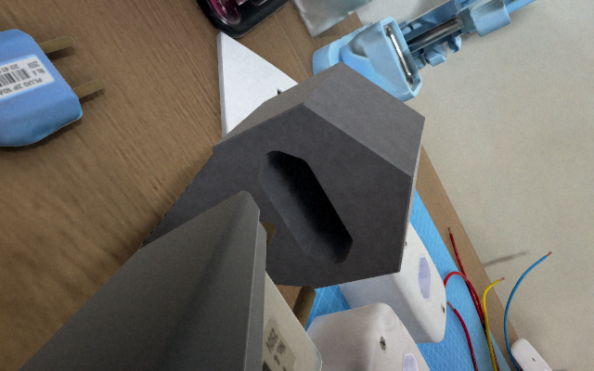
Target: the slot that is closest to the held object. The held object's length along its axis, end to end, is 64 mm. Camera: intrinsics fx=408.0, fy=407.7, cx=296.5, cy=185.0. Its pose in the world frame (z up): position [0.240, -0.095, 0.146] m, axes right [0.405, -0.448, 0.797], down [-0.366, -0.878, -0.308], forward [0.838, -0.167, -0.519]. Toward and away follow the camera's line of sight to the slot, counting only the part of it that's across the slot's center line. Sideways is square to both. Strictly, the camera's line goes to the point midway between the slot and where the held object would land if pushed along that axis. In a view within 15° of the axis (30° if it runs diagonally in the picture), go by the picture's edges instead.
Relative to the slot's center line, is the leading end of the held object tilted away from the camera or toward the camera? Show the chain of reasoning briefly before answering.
If it were straight, the held object would be seen about 46° from end-on
It's seen about 38° from end-on
Its tail end leans 46 - 38 = 8° toward the camera, so its leading end points away from the camera
Answer: Away
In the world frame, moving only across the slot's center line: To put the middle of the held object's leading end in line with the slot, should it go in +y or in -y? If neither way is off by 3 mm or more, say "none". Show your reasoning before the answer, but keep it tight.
Move right ≈ -2.2 mm, along [0.13, -0.80, 0.58]
Move away from the camera ≈ 0.1 mm, along [0.10, -0.58, -0.81]
y: -2.2 × -0.8 + 0.1 × -0.58 = 1.7 mm
Answer: none
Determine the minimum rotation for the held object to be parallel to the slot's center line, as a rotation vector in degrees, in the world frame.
[1, -7, 3]
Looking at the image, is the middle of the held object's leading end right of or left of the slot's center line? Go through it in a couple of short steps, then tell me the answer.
Leading end at x=289, y=258, slot at x=305, y=210
Gap along the axis ≈ 18.5 mm
Pushed straight in, it lands at x=312, y=214
Its miss has a component of 7.9 px right
Scale that way ≈ 3.65 px/mm
Offset = 7.9 / 3.65 = 2.2 mm
Answer: Right
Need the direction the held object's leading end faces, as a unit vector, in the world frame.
[0.99, 0.11, -0.13]
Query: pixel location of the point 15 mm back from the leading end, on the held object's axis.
x=270, y=299
